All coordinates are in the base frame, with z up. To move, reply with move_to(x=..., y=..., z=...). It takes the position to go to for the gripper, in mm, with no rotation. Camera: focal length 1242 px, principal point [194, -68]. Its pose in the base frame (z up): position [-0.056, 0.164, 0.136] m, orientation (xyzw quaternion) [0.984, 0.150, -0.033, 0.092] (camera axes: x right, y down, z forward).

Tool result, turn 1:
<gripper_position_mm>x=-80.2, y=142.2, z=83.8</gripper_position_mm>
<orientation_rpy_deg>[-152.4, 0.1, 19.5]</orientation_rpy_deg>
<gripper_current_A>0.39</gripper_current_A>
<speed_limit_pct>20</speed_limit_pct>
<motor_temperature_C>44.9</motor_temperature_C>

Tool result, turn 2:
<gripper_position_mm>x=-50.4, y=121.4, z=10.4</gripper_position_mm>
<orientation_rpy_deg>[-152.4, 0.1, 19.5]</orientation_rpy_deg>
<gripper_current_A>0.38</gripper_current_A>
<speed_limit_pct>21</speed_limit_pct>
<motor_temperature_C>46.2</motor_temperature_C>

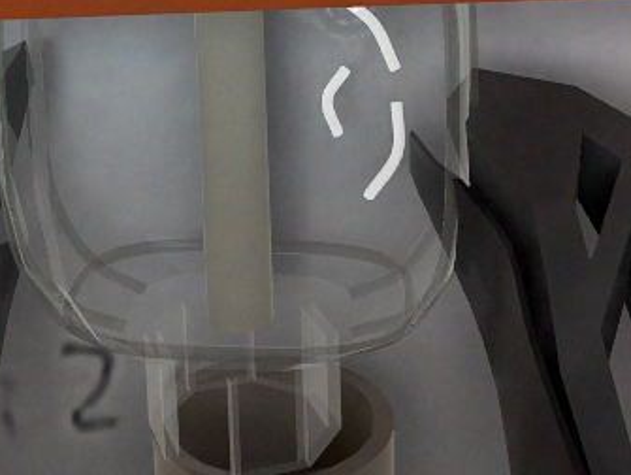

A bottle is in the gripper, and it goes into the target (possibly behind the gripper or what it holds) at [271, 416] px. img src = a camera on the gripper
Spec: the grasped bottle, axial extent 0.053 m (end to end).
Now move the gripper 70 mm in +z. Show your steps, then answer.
Now at x=-50.4, y=121.4, z=10.4
Move by x=0.0, y=0.0, z=70.0
x: -50.4 + 0.0 = -50.4
y: 121.4 + 0.0 = 121.4
z: 10.4 + 70.0 = 80.4
Answer: move_to(x=-50.4, y=121.4, z=80.4)

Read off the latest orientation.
[-152.4, 0.1, 19.5]

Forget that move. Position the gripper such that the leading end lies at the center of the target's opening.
move_to(x=-47.7, y=122.2, z=8.6)
